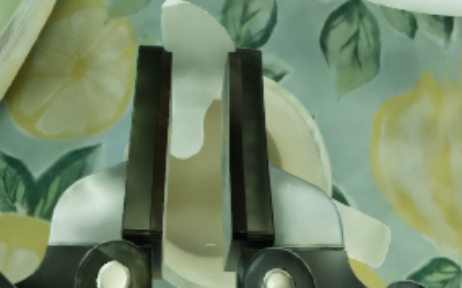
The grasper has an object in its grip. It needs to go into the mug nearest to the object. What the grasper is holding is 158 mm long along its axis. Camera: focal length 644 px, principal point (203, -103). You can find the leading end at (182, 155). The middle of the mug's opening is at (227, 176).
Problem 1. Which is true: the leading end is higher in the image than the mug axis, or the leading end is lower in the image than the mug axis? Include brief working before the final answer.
Leading end at (182, 155), mug at (227, 176)
Gap along the axis ≈ 8.9 mm
Pushed straight in, it lands at (181, 156)
Its miss has a component of 20.5 px toward the top of the picture
Scale that way ≈ 2.79 px/mm
Offset = 20.5 / 2.79 = 7.3 mm
=> higher
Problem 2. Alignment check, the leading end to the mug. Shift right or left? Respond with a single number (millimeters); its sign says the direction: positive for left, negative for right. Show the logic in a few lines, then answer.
Leading end at (182, 155), mug at (227, 176)
Gap along the axis ≈ 8.9 mm
Pushed straight in, it lands at (181, 156)
Its miss has a component of 46.0 px left
Scale that way ≈ 2.57 px/mm
Offset = 46.0 / 2.57 = 17.9 mm
=> -17.9
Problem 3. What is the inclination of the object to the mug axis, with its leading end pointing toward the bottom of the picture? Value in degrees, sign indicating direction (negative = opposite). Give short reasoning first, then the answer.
Leading end at (182, 155)
50 mm back along its center line: (185, 129)
If it were straight, that would be at (185, 153)
The difference has a component of 23.4 px toward the top of the picture
At about 3.47 px/mm, that's 23.4 / 3.47 = 6.7 mm
Its rear end leans asin(6.7 / 50) = 8° that way, so its leading end points toward the bottom of the picture
=> +8
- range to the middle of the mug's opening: 27.2 cm
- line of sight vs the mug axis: 5 degrees
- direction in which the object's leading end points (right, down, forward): [-0.05, 0.51, 0.86]
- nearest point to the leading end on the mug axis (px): (229, 176)
